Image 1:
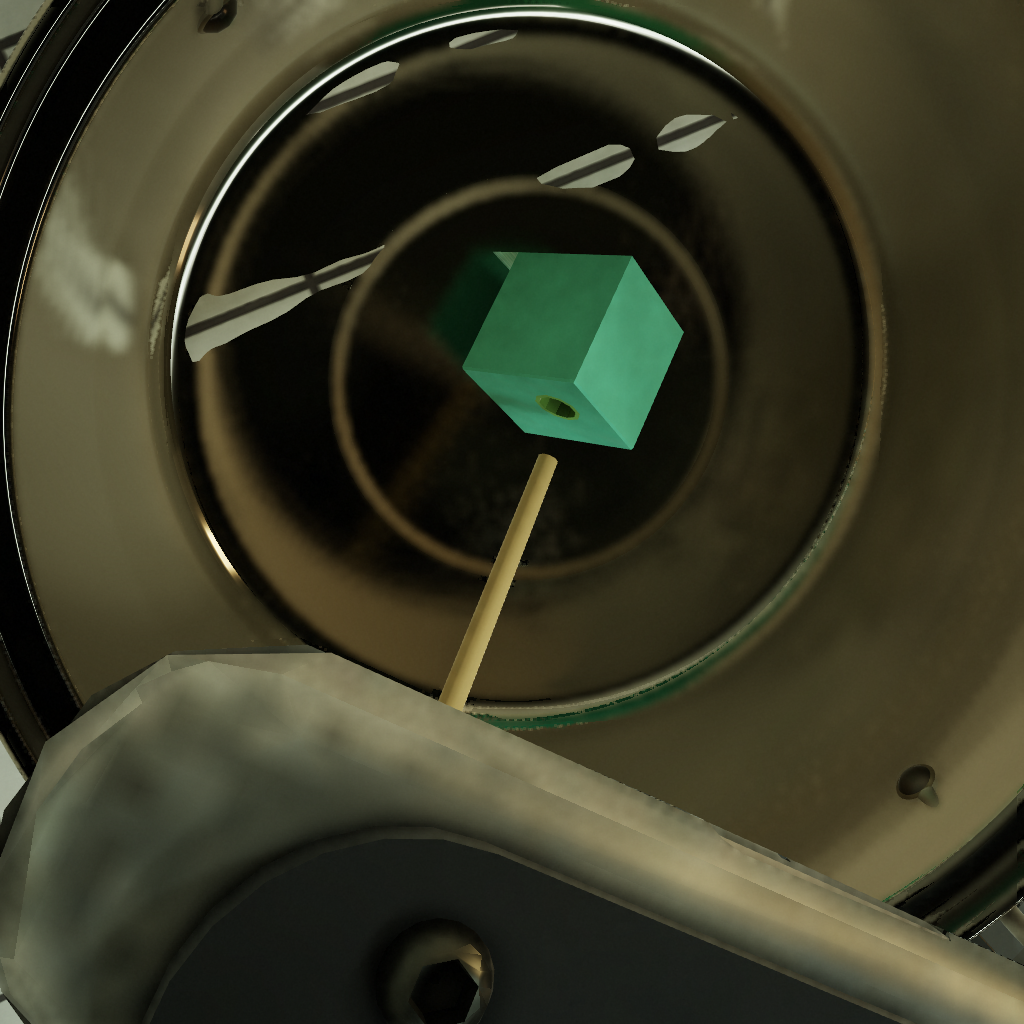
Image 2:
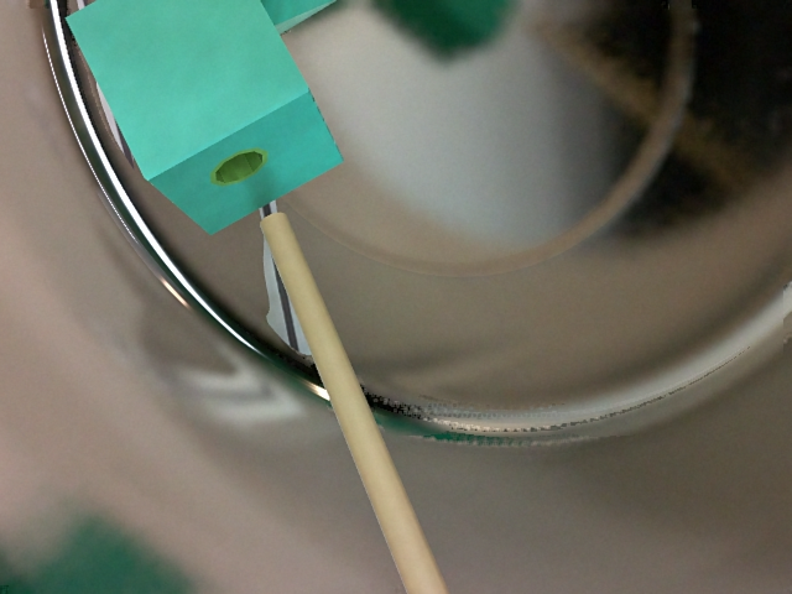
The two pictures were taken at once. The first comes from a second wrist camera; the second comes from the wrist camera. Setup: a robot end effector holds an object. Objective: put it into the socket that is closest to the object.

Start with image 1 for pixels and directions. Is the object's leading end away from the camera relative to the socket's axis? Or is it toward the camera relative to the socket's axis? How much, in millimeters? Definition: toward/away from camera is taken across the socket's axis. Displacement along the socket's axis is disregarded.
toward, 0.9 mm

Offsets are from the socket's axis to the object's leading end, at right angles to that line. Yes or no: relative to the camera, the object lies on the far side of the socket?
No

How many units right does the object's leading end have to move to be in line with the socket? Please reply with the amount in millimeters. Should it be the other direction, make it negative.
-2.7

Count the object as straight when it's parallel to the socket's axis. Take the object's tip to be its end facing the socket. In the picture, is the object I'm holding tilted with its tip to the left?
Yes

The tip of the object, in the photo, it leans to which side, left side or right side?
left

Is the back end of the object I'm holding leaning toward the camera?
Yes.

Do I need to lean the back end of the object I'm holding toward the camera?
No.
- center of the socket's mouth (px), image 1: (557,407)
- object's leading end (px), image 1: (547,459)
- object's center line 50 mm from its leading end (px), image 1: (461,678)
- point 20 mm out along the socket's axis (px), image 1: (519,489)
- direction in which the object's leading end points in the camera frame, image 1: [0.35, -0.86, 0.38]
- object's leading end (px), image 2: (273,220)
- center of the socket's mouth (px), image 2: (239,167)
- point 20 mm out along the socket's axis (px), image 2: (295,273)
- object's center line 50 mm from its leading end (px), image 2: (401,528)
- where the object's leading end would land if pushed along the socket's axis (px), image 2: (240,158)
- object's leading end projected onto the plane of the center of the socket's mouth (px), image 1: (569,411)
